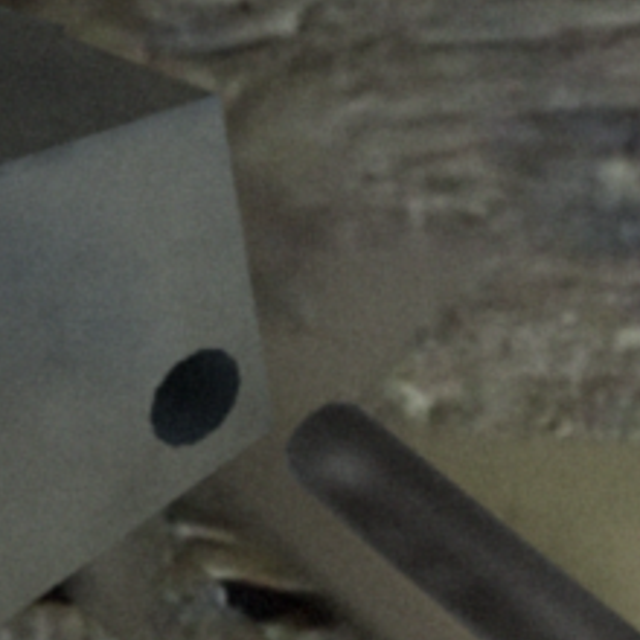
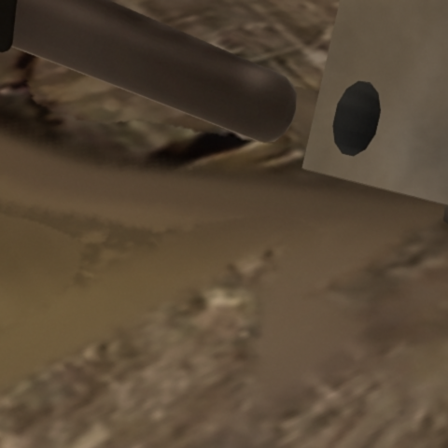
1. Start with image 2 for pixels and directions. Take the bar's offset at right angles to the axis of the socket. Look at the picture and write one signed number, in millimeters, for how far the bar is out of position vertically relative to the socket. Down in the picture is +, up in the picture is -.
+2.8 mm

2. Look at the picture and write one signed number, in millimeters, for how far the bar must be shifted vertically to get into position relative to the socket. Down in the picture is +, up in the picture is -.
-2.8 mm

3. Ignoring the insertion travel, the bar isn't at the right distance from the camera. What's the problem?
It's too close to the camera.

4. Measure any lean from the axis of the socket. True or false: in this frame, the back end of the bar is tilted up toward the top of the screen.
True

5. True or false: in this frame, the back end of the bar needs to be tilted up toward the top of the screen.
False

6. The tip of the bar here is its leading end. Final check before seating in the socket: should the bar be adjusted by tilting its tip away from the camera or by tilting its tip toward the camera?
It should be adjusted by tilting its tip 9.4° away from the camera.

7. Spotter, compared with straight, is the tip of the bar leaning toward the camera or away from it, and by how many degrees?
Toward the camera, 9.4°

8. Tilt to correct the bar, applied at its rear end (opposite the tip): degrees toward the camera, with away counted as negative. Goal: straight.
9.4°
